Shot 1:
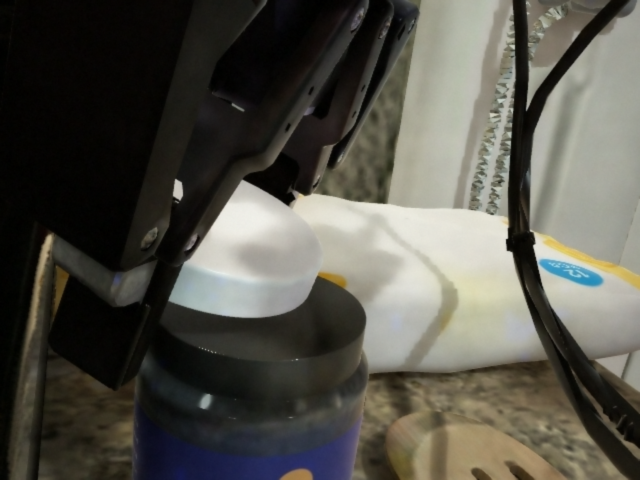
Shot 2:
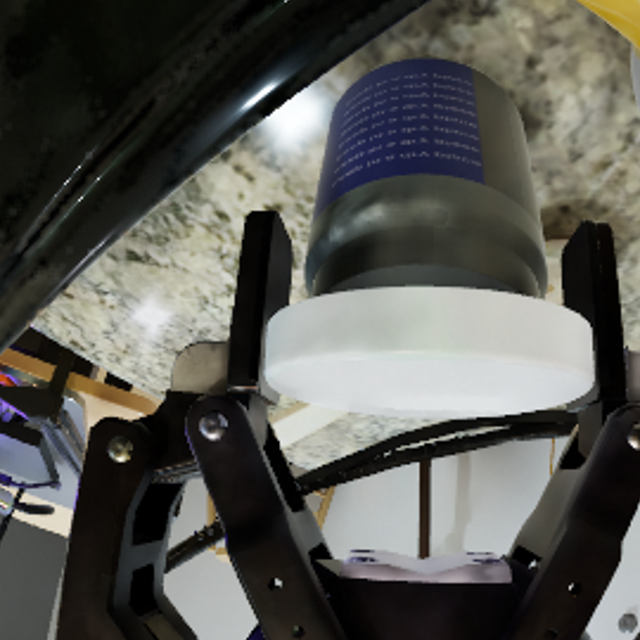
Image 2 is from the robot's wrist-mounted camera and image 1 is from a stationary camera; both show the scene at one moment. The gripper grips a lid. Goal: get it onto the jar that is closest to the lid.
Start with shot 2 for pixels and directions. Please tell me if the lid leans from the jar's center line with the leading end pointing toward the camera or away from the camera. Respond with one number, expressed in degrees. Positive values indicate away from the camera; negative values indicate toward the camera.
-17
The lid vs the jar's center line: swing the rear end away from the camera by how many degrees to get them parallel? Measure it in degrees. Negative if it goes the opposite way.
-17
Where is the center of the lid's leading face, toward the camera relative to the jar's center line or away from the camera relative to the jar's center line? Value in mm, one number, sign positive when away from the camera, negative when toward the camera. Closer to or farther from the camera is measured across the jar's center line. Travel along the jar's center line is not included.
-19.6
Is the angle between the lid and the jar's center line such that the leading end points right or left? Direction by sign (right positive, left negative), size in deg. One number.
-1
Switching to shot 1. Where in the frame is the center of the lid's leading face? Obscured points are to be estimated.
[200, 244]
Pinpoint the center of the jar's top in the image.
[260, 302]
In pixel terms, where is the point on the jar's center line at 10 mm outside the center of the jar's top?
[264, 269]
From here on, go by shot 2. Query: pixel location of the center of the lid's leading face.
[429, 342]
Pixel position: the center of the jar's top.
[425, 341]
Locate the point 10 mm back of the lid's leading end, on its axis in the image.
[428, 390]
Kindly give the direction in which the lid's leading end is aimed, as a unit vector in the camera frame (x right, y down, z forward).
[0.04, -0.91, 0.41]
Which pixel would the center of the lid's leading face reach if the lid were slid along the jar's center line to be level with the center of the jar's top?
[430, 293]
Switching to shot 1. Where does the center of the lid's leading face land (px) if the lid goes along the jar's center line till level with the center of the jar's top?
[197, 285]
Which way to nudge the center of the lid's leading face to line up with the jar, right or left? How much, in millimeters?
Right, 17.7 mm
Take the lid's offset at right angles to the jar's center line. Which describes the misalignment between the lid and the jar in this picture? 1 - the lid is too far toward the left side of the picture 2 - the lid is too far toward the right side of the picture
1
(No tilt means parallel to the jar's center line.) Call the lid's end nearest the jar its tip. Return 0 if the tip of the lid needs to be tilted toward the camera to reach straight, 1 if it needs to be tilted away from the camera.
0
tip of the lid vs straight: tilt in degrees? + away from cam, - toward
+6°
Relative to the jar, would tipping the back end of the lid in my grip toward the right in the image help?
No
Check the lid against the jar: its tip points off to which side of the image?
Left
